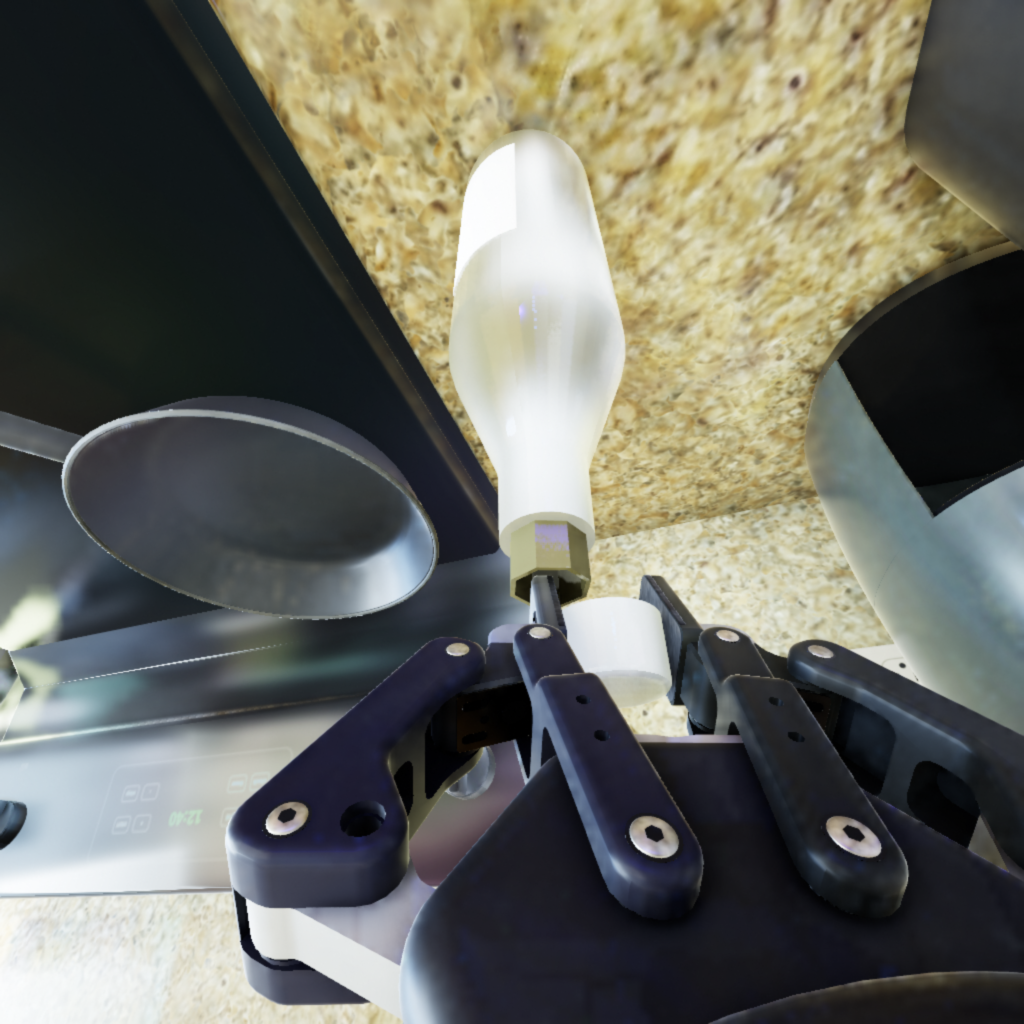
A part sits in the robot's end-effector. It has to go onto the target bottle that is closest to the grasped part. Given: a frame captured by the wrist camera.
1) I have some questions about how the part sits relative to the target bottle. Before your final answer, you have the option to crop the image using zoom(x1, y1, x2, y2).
zoom(440, 500, 730, 790)
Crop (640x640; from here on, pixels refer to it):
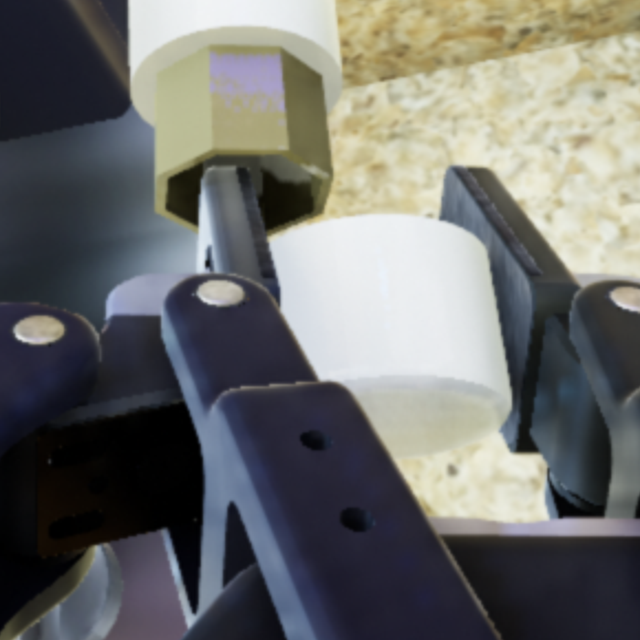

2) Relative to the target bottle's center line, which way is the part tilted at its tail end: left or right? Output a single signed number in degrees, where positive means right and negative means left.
0
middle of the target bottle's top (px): (242, 195)
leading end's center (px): (365, 271)
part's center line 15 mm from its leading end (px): (380, 385)
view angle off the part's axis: 65°
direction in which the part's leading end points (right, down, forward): [-0.01, -0.80, 0.61]
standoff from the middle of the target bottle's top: 12 mm
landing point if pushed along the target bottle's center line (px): (355, 189)
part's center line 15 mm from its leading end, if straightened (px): (380, 385)
